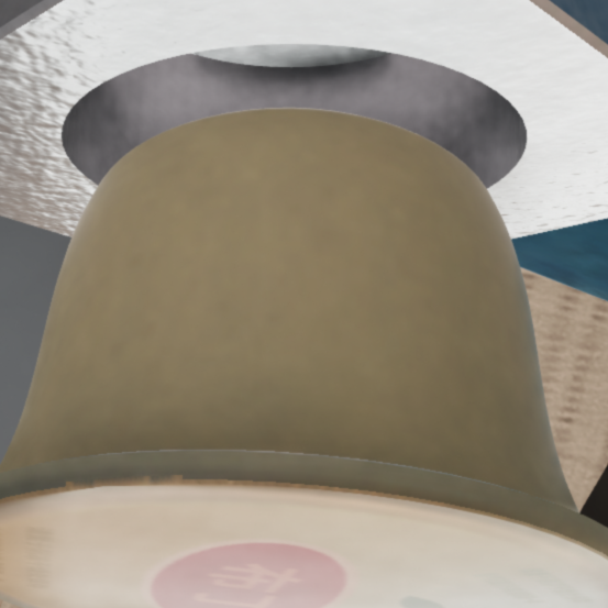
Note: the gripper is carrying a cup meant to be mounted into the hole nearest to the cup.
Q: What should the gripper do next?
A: Tilt the cup's rear end 14° to the far side, pivoting on its leading end. Then slide it straight in.
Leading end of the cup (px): (289, 224)
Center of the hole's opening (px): (288, 155)
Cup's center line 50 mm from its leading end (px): (273, 594)
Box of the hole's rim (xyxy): [62, 44, 526, 228]
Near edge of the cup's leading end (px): (294, 98)
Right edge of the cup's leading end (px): (490, 231)
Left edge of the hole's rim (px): (65, 153)
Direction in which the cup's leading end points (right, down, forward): [0.09, -0.87, 0.48]
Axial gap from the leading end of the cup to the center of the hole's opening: 10.1 mm
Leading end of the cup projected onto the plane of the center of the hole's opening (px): (291, 156)
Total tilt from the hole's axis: 14°
